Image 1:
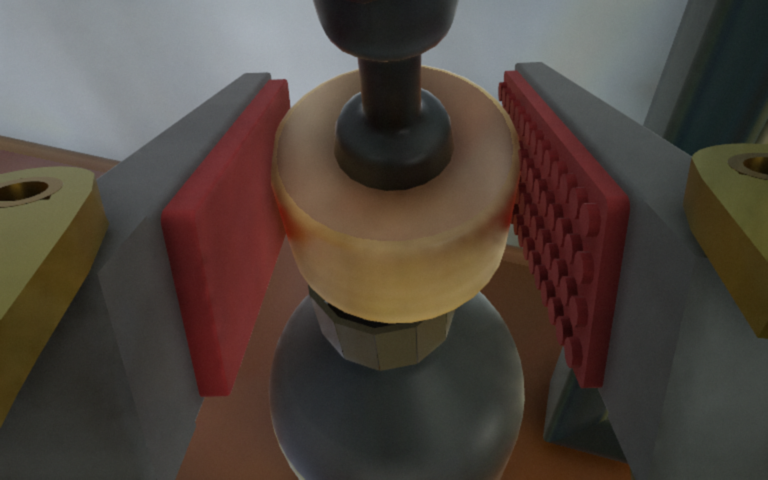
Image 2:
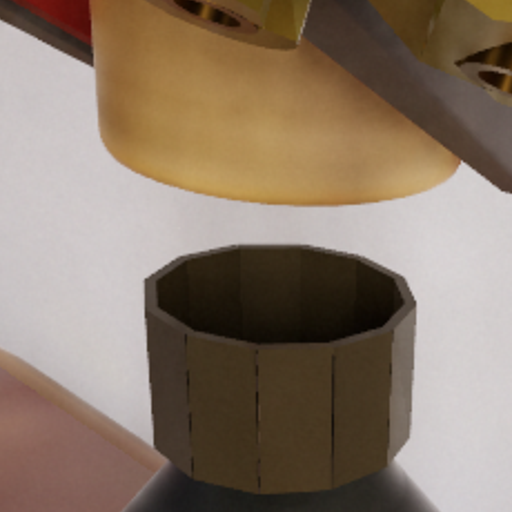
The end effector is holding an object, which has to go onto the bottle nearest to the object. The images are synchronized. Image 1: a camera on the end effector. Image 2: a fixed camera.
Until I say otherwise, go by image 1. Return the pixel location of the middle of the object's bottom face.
(398, 230)
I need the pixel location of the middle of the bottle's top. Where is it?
(380, 263)
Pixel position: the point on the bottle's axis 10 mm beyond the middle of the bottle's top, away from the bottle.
(377, 236)
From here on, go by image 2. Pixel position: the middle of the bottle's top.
(280, 291)
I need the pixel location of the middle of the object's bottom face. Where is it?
(286, 150)
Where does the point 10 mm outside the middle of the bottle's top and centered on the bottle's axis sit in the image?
(280, 210)
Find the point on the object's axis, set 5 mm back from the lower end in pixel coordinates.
(286, 103)
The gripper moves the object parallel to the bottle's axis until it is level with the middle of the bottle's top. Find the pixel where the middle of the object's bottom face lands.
(287, 314)
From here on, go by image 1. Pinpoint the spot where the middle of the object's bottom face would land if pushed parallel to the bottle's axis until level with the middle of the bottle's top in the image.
(401, 283)
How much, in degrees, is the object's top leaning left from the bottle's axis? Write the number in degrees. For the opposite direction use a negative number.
-1
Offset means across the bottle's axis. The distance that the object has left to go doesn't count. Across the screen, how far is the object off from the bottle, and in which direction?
3.9 mm to the right
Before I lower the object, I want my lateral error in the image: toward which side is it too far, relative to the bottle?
The right.
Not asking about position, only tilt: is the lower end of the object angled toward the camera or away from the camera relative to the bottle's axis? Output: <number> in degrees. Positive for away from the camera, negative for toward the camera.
-1
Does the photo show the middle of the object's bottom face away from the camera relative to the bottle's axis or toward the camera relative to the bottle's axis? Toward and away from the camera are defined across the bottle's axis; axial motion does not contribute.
Toward
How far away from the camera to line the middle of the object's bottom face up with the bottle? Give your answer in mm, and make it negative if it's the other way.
5.2
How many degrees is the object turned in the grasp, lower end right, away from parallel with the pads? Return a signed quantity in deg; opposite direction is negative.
0
